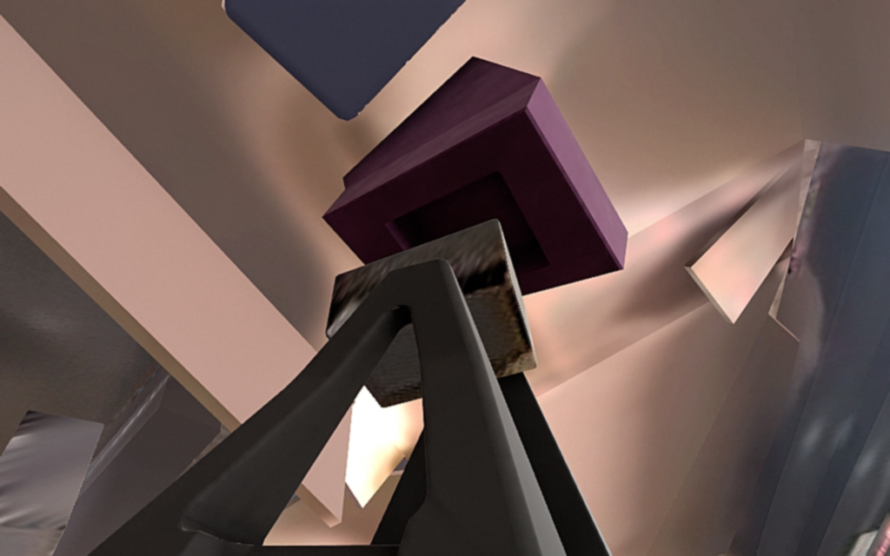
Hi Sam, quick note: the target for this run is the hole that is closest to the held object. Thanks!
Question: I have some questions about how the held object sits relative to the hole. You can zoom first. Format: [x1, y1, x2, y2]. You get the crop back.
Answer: [260, 0, 690, 430]
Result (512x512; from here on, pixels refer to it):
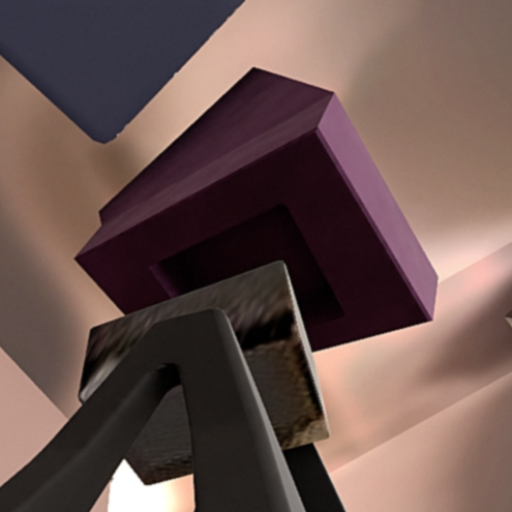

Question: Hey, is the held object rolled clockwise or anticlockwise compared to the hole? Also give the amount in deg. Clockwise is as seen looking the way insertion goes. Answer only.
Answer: Clockwise, 14 deg

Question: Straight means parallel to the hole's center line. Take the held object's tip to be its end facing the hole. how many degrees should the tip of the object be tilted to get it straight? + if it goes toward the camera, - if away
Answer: +9°

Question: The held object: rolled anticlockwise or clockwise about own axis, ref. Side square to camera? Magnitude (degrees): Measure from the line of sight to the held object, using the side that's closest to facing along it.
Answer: Anticlockwise, 24 deg

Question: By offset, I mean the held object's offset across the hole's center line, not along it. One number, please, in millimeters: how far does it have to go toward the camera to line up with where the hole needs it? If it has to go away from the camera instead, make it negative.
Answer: -6.0 mm

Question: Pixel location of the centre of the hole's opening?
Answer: (243, 289)

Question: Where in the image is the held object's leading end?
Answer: (208, 346)

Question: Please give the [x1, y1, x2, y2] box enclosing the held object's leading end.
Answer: [90, 257, 315, 416]

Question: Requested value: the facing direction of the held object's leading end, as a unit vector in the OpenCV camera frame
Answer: [-0.02, -0.67, 0.74]

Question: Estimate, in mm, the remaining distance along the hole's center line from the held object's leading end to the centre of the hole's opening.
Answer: 27.6 mm

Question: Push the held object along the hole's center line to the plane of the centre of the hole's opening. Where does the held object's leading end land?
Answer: (245, 270)

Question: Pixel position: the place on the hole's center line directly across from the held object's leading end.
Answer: (207, 365)
